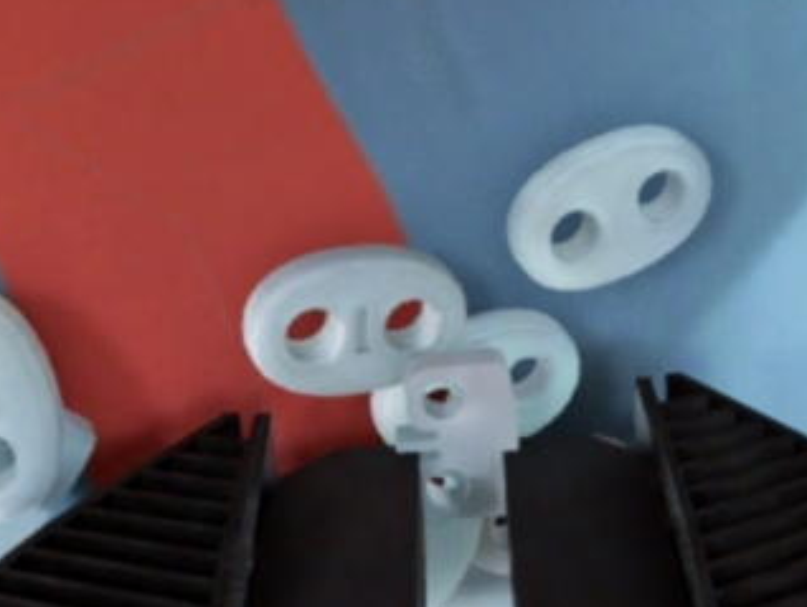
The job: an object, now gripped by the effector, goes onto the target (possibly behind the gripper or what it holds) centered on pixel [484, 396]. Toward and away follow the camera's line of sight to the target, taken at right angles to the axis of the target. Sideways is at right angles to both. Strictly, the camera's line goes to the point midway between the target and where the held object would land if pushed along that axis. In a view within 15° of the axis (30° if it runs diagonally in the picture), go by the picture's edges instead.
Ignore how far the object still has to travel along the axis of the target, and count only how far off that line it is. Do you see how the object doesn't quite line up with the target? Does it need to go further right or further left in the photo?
It needs to go further right.

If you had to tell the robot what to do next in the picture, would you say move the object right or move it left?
I'd say move it right.

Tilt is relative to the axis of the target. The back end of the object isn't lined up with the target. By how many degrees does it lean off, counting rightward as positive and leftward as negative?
-16.4°

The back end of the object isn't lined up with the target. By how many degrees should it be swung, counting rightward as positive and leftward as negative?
+16.4°
